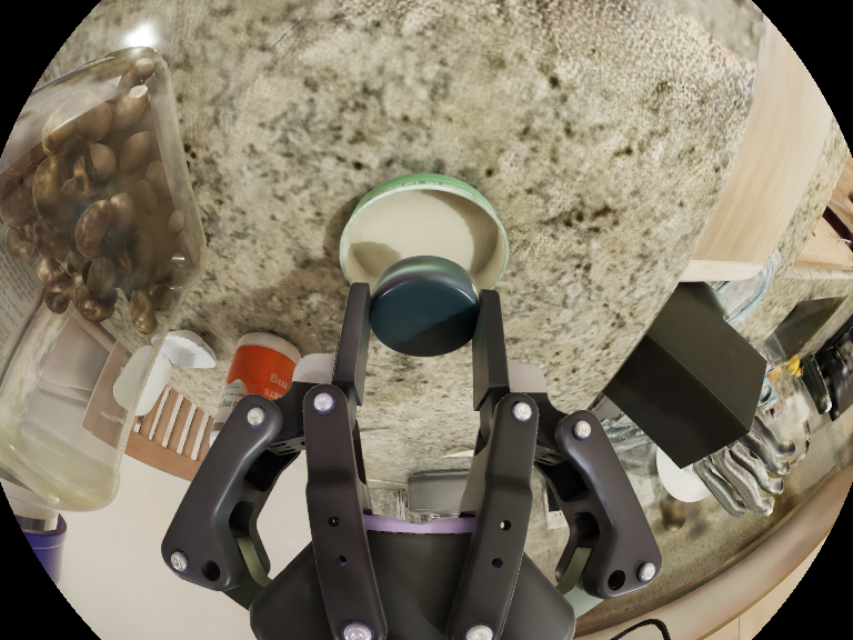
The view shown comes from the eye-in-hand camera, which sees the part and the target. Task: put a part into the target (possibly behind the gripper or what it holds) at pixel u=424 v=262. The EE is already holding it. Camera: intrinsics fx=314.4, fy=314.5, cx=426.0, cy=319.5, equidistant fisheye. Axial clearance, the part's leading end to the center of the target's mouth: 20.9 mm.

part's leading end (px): (424, 298)
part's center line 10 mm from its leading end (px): (425, 317)
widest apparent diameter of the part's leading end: 105 px
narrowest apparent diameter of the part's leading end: 79 px
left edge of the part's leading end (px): (372, 299)
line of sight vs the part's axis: 42°
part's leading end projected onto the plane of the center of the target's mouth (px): (424, 262)
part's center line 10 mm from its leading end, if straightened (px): (425, 319)

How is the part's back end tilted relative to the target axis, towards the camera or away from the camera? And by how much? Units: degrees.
6° towards
